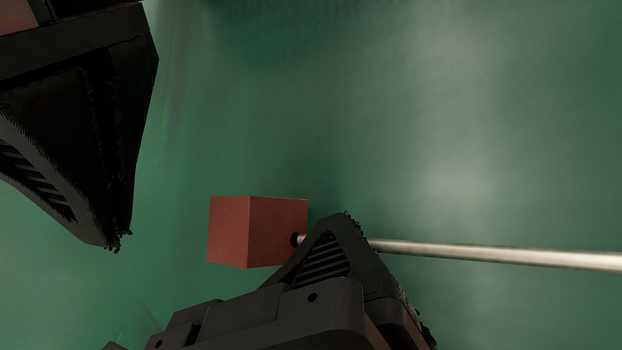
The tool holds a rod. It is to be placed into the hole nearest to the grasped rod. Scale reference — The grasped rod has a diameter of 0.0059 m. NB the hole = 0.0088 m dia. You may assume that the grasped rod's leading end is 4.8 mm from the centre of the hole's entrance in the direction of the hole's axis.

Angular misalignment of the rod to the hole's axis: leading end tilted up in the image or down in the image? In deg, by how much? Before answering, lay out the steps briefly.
Leading end at (300, 240)
50 mm back along its center line: (384, 246)
If it were straight, that would be at (382, 247)
The difference has a component of 2.0 px up in the image
At about 2.41 px/mm, that's 2.0 / 2.41 = 0.8 mm
Its tail end leans asin(0.8 / 50) = 1° that way, so its leading end points down in the image
Answer: 1° down
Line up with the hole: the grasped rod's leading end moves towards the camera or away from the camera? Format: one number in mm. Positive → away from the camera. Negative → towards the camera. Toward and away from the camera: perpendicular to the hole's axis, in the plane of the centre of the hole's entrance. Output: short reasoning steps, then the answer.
Leading end at (300, 240), hole at (296, 239)
Gap along the axis ≈ 4.8 mm
Pushed straight in, it lands at (293, 239)
Its miss has a component of 2.4 px towards the camera
Scale that way ≈ 1.37 px/mm
Offset = 2.4 / 1.37 = 1.8 mm
Answer: 1.8
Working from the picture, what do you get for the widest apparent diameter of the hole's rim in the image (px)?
17
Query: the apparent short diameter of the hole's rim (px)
12
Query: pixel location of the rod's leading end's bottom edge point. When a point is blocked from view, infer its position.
(299, 245)
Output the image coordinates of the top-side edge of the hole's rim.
(297, 231)
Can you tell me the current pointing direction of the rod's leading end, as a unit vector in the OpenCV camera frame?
[-0.73, 0.07, 0.68]
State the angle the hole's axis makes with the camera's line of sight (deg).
44
